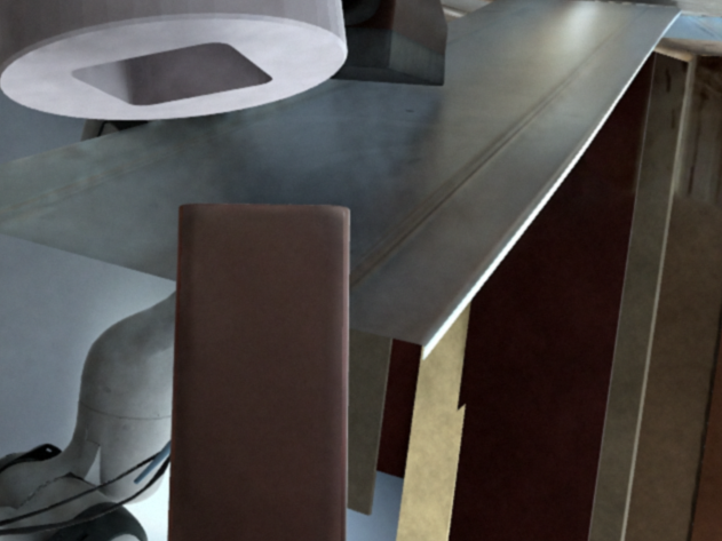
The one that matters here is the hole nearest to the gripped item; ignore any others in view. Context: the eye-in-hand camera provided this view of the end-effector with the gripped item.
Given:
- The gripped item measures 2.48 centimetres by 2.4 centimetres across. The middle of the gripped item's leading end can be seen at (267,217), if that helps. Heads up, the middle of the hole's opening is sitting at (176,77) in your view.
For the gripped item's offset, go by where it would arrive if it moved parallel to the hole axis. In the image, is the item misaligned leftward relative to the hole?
No

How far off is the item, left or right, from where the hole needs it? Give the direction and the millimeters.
11.5 mm right

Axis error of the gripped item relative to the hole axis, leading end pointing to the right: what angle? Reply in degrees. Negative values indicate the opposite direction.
7

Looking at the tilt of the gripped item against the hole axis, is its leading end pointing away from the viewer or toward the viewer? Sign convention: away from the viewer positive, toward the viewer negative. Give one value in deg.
0

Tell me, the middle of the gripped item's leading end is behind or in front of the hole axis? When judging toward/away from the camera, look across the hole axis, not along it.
in front

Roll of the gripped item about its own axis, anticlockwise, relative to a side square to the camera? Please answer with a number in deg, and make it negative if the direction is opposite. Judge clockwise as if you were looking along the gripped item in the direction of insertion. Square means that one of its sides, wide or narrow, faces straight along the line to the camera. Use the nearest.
3

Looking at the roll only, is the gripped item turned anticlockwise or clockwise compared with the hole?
clockwise

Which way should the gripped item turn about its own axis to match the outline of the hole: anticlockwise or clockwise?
anticlockwise

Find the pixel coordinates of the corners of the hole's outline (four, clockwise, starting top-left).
(62,71), (223,39), (277,81), (137,107)

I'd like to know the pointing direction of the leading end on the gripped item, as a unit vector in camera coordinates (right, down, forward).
[0.01, -0.99, 0.15]

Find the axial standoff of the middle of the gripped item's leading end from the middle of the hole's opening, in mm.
23.2

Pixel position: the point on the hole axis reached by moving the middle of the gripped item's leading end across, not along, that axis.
(190,226)

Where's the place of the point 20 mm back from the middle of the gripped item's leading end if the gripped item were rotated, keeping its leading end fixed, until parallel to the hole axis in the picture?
(281,351)

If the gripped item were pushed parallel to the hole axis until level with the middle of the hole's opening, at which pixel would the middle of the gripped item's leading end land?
(250,67)
